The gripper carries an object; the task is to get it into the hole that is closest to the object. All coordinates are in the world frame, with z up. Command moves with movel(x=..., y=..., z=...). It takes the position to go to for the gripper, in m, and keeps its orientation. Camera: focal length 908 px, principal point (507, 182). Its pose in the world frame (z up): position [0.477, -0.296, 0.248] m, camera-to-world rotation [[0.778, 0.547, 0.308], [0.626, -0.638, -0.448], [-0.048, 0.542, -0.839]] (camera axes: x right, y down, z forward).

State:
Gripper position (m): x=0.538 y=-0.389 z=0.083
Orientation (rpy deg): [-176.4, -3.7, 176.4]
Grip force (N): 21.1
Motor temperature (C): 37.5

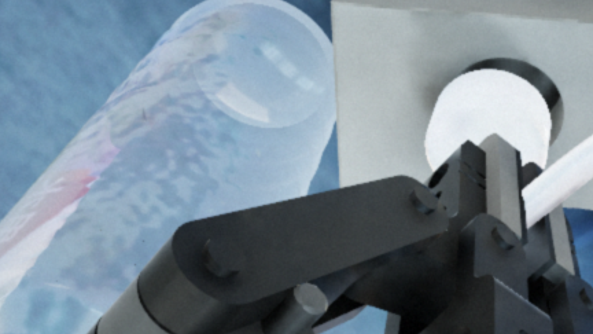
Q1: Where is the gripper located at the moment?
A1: x=0.538 y=-0.389 z=0.083

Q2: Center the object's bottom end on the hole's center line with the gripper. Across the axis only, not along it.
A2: movel(x=0.540, y=-0.387, z=0.083)

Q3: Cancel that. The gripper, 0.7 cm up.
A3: movel(x=0.538, y=-0.389, z=0.090)
